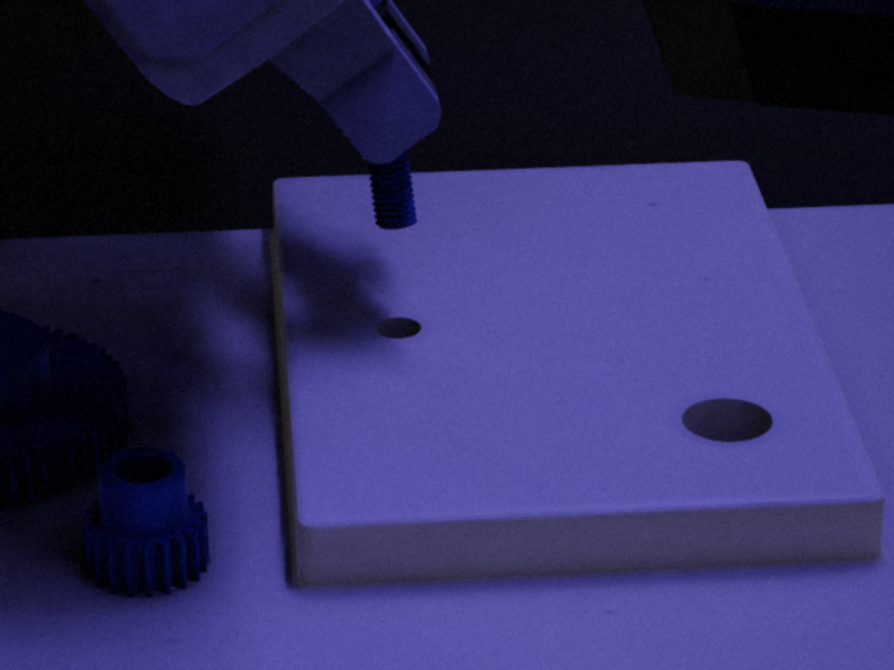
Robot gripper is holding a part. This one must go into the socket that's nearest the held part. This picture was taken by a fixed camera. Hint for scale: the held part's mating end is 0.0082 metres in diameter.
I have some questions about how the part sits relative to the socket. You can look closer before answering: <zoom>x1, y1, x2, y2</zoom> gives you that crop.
<zoom>270, 100, 550, 380</zoom>
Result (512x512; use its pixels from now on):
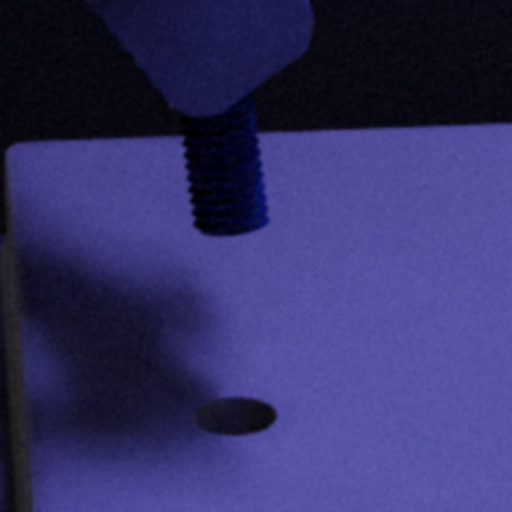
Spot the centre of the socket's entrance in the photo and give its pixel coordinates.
(234, 415)
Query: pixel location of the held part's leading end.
(231, 225)
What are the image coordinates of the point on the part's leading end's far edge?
(231, 213)
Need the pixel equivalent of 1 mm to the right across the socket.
9.2
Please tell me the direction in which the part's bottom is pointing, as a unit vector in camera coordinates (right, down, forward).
[0.11, 0.93, 0.34]
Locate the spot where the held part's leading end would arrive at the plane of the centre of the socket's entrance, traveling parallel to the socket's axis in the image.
(234, 412)
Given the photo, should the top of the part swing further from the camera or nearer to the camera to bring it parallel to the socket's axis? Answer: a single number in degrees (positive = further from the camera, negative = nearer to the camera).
-7
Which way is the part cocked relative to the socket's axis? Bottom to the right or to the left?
right
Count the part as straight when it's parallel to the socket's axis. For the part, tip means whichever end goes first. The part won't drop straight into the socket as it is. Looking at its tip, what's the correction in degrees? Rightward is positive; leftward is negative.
-6°
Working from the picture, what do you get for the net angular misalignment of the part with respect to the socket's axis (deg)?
9°
